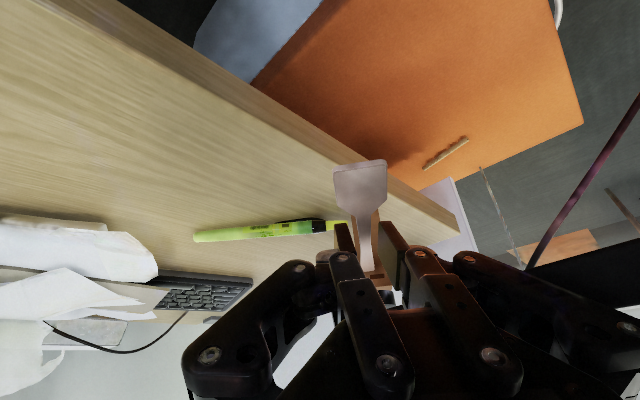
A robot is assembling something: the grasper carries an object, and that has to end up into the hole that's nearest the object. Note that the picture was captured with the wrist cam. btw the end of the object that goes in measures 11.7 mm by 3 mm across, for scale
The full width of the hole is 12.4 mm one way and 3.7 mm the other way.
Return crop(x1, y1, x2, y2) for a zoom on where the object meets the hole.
crop(310, 230, 410, 330)
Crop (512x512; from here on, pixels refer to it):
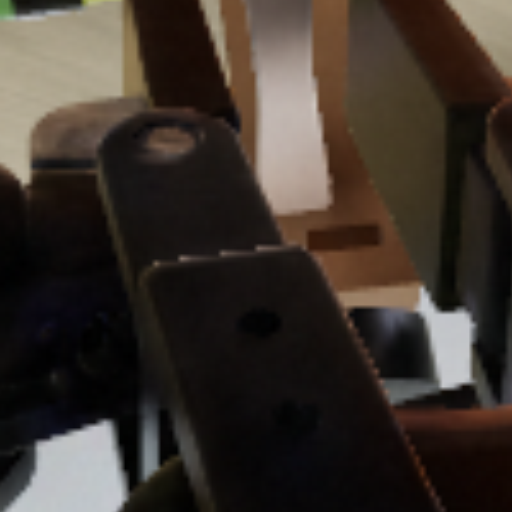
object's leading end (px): [294, 204]
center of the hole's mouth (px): [343, 237]
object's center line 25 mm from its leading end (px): [290, 156]
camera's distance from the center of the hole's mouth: 25.2 cm
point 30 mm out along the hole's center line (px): [345, 181]
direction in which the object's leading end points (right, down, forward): [0.16, 0.48, 0.86]
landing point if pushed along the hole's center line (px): [294, 206]
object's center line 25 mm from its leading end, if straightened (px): [291, 155]
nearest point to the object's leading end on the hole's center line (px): [343, 236]
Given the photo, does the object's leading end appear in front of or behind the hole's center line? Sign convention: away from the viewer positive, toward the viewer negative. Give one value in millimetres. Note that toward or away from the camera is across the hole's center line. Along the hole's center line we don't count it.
5.0
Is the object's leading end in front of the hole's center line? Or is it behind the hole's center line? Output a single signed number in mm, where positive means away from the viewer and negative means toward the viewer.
5.0
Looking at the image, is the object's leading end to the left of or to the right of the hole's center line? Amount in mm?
left, 7.6 mm
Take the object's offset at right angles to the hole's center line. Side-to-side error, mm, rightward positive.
-7.6 mm
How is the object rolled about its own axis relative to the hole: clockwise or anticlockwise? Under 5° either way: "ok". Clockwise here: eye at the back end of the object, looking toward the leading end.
ok
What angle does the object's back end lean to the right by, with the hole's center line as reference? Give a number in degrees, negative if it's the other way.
0
